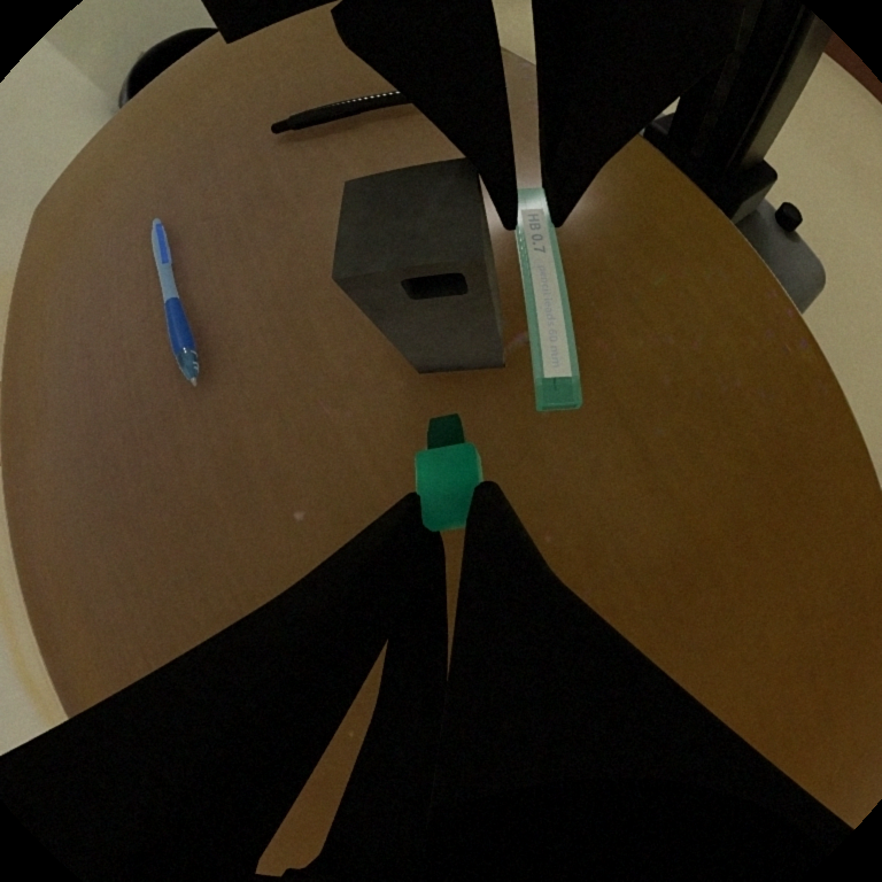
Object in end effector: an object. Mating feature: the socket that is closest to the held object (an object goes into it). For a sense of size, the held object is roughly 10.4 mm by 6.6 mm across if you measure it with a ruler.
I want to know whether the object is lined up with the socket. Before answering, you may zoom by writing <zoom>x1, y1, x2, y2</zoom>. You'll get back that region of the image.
<zoom>280, 230, 640, 590</zoom>
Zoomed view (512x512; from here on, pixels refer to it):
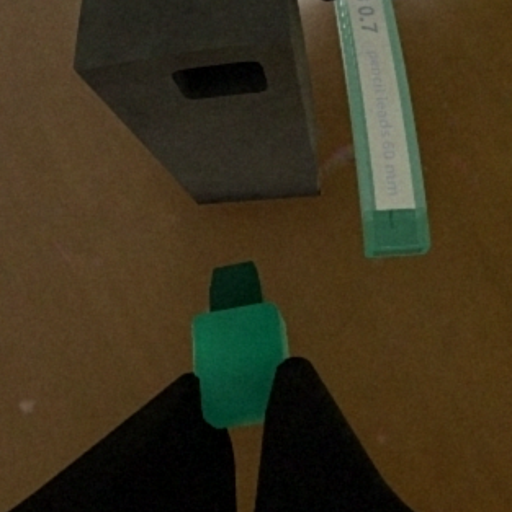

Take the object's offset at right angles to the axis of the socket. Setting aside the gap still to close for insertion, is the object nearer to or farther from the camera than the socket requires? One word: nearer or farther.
nearer

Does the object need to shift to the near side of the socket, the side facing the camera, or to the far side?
far

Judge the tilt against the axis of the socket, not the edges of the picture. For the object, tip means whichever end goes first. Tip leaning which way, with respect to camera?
Away from the camera.

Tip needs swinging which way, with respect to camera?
Toward the camera.

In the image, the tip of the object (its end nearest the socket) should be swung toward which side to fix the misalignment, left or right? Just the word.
right

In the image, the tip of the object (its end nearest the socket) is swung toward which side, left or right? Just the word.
left

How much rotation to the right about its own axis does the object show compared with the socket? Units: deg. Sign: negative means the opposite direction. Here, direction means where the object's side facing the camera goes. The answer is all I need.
-2.9

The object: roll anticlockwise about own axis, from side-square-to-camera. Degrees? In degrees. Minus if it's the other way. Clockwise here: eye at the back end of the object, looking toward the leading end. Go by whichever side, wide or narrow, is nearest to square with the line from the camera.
12.9
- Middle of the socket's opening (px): [220, 81]
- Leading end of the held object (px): [234, 268]
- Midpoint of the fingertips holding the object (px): [255, 405]
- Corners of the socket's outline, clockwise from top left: [168, 71], [260, 59], [270, 91], [186, 100]
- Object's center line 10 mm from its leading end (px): [240, 342]
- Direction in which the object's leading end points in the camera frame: [-0.07, -0.89, 0.44]
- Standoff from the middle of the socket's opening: 29 mm
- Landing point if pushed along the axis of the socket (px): [231, 70]
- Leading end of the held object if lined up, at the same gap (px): [223, 273]
